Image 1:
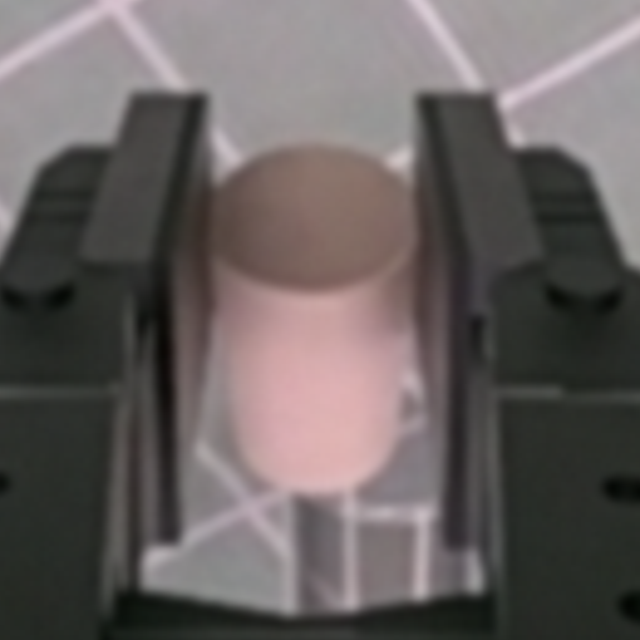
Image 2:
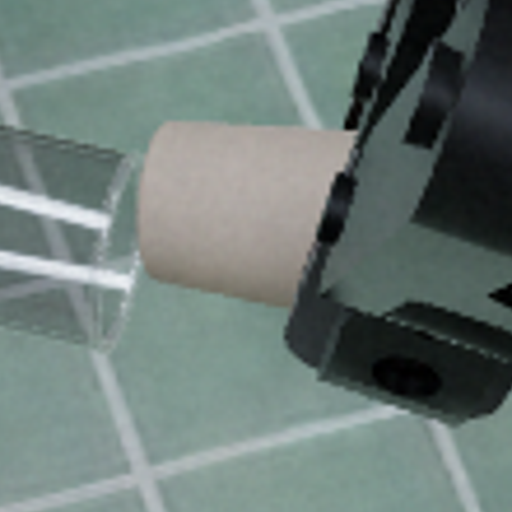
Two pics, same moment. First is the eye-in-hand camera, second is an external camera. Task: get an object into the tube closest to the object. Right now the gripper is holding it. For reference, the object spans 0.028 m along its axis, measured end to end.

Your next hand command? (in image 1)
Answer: Tilt the object's rear end 8° away from the camera, pivoting on its leading end. Shift the object 6.6 mm right and 0.8 mm away from the camera. Then push it straight in.
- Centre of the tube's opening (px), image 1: [385, 439]
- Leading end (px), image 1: [315, 430]
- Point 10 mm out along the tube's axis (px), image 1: [386, 355]
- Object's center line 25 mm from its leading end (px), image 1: [313, 237]
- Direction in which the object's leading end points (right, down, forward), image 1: [0.03, 0.83, 0.56]
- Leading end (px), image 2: [158, 201]
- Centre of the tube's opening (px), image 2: [125, 255]
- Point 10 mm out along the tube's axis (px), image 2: [223, 278]
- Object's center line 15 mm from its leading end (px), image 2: [303, 220]
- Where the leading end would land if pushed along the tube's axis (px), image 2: [142, 197]
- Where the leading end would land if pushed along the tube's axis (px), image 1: [316, 444]
